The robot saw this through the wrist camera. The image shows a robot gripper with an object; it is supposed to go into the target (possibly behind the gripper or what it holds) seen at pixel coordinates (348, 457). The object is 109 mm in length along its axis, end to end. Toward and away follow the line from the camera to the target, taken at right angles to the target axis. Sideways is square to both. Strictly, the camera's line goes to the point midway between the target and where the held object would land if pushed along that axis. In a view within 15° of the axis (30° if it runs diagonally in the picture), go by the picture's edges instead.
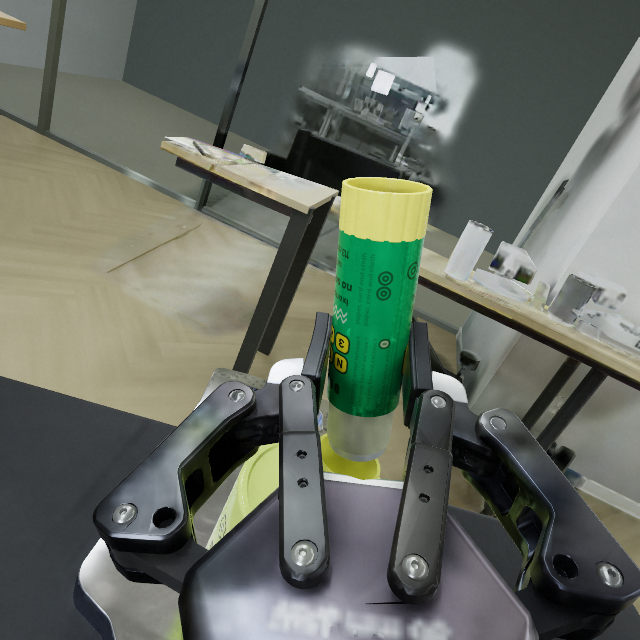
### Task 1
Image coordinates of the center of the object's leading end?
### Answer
(357, 442)
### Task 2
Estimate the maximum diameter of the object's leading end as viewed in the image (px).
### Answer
58 px
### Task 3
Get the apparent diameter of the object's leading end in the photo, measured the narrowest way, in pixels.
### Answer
37 px
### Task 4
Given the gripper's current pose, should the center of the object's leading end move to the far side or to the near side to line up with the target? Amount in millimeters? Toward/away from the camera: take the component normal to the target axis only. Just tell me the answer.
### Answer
Near side, 1 mm
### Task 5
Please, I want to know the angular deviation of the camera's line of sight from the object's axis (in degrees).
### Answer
51 degrees
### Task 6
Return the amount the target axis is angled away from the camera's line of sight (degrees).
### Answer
52 degrees
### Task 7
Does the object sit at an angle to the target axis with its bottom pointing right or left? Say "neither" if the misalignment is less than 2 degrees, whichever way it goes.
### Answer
Right
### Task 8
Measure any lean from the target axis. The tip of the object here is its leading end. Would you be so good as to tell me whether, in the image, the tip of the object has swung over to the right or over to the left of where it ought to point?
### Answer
It has swung 18° over to the right.
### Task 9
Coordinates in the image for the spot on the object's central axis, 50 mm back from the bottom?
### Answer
(369, 340)
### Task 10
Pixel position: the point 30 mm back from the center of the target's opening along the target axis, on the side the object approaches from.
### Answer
(377, 406)
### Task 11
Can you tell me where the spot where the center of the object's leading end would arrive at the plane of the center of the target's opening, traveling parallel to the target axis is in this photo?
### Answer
(349, 457)
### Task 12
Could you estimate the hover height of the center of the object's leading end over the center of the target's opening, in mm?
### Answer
9 mm
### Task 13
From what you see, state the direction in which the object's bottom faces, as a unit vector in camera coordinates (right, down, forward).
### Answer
[-0.06, 0.90, 0.43]
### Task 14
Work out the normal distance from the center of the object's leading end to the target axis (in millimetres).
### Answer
1 mm
